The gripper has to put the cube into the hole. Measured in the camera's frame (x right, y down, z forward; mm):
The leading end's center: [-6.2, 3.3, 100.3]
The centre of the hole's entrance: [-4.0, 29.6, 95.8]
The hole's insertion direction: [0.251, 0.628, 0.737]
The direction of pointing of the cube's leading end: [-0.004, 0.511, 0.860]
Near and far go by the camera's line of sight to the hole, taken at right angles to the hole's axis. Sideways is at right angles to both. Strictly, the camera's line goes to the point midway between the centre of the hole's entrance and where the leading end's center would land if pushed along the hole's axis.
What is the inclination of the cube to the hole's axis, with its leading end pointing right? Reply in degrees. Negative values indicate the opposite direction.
-8

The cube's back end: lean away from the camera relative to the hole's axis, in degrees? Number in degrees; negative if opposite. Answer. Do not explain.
-16

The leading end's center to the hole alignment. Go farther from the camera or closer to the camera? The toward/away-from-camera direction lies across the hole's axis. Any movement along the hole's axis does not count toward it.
closer

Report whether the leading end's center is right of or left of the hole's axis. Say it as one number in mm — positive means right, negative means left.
11.6
